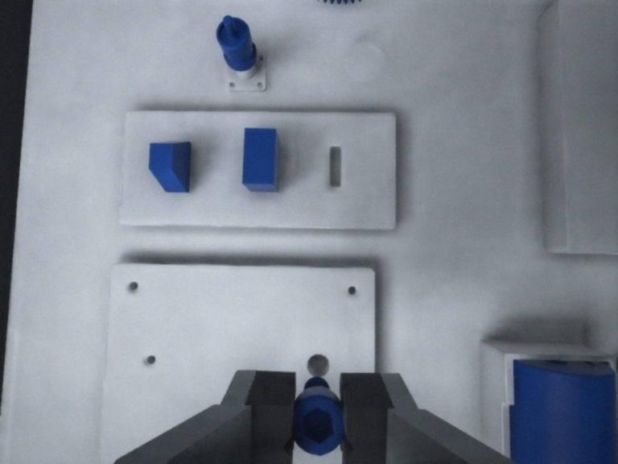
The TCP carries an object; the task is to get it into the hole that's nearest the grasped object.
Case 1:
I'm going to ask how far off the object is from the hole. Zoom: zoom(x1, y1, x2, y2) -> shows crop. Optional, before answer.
zoom(240, 280, 400, 440)
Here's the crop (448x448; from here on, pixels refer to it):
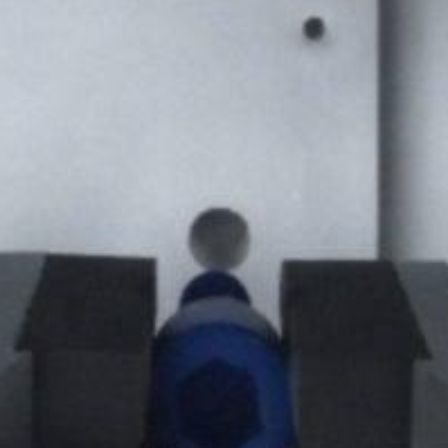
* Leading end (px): [214, 308]
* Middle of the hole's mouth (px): [219, 239]
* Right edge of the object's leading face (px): [251, 308]
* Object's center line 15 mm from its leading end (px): [216, 353]
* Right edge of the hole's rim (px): [250, 239]
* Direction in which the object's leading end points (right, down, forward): [0.01, 0.19, 0.98]
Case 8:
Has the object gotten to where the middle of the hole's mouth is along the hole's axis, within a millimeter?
No
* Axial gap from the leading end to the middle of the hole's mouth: 3.28 cm
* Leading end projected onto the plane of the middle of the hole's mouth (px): [214, 215]
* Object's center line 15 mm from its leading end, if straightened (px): [215, 375]
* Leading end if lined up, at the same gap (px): [221, 341]
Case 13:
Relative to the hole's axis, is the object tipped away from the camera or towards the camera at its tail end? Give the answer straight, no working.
Towards
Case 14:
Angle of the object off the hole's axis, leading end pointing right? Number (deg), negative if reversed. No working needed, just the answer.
-1
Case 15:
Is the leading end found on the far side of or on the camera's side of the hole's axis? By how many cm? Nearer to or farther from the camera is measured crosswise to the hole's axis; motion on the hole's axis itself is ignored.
0.35 cm to the camera's side
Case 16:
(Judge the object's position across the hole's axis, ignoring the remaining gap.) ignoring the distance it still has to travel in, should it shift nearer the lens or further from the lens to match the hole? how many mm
further from the lens, 3.5 mm
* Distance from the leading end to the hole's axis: 0.35 cm
